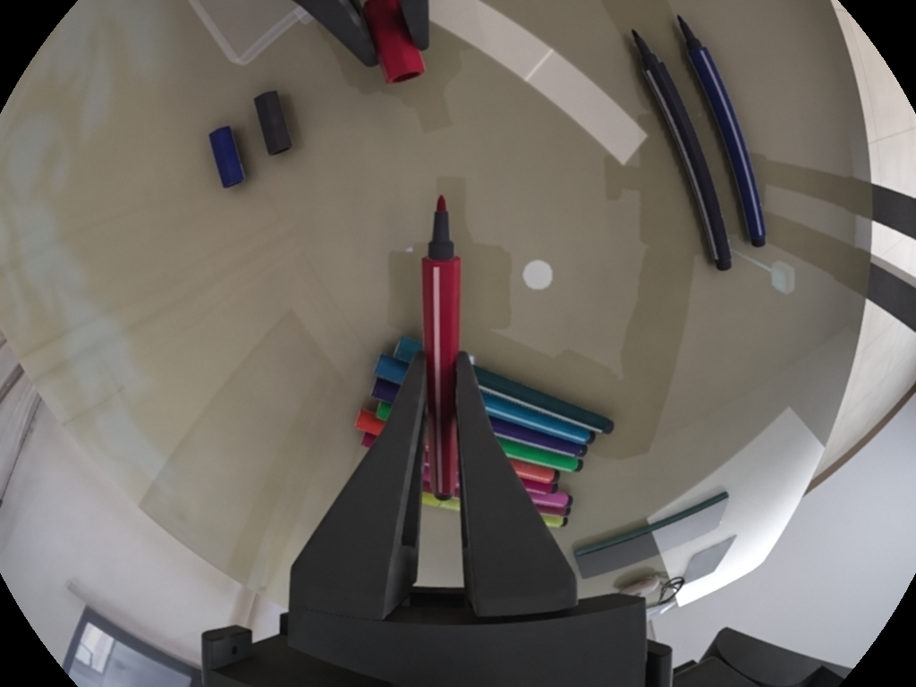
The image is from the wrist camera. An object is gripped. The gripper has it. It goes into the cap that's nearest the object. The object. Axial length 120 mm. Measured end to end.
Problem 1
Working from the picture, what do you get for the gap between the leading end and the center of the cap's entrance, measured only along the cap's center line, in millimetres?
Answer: 35 mm
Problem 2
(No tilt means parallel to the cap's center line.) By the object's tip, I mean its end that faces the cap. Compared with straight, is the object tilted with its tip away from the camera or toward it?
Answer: It's tilted with its tip away from the camera.
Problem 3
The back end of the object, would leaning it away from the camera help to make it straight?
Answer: Yes
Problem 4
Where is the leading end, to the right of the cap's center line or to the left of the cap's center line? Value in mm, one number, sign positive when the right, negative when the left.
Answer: 0
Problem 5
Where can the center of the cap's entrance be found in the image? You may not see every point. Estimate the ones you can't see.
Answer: [405, 77]
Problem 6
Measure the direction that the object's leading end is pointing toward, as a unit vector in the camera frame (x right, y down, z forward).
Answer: [0.02, -0.88, -0.48]
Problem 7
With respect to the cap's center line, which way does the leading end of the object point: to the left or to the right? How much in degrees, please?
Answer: Right, 17°
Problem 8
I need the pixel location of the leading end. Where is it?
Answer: [441, 194]
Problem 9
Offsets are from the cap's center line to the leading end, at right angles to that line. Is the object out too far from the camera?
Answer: No
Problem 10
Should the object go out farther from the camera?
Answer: Yes
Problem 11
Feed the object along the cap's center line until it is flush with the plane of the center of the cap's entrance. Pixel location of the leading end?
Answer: [402, 71]
